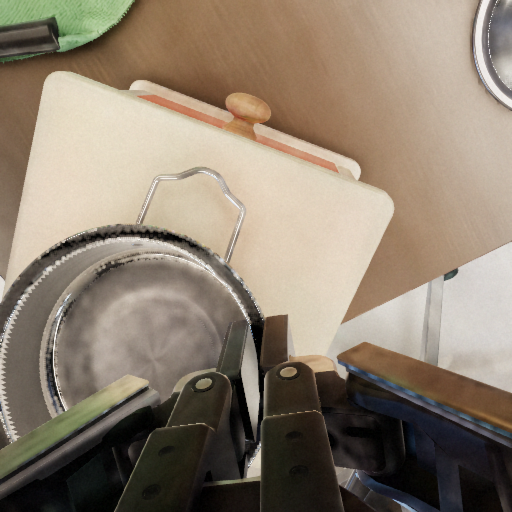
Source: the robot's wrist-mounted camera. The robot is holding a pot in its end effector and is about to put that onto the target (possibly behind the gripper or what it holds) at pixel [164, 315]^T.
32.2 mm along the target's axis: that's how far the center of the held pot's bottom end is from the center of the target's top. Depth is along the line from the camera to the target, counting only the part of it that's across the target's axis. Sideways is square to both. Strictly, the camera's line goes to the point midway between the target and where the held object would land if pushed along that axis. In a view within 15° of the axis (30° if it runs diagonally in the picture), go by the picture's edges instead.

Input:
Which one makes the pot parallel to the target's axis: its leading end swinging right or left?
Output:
left
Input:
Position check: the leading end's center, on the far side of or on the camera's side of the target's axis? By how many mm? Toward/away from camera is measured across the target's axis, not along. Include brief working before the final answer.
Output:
Leading end at [153, 360], target at [164, 315]
Gap along the axis ≈ 32.2 mm
Pushed straight on, it lands at [174, 322]
Its miss has a component of 0.9 px away from the camera
Scale that way ≈ 1.93 px/mm
Offset = 0.9 / 1.93 = 0.5 mm
Final answer: far side, 0.5 mm
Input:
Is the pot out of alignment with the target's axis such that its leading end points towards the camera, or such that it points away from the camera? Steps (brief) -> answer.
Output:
Leading end at [153, 360]
30 mm back along its center line: [124, 374]
If it were straight, that would be at [127, 408]
The difference has a component of 24.4 px towards the camera
At about 2.48 px/mm, that's 24.4 / 2.48 = 9.8 mm
Its tail end leans asin(9.8 / 30) = 19° that way, so its leading end points away from the camera
Final answer: away
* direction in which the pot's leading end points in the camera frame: [0.10, 0.06, 0.99]
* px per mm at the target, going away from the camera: 1.9
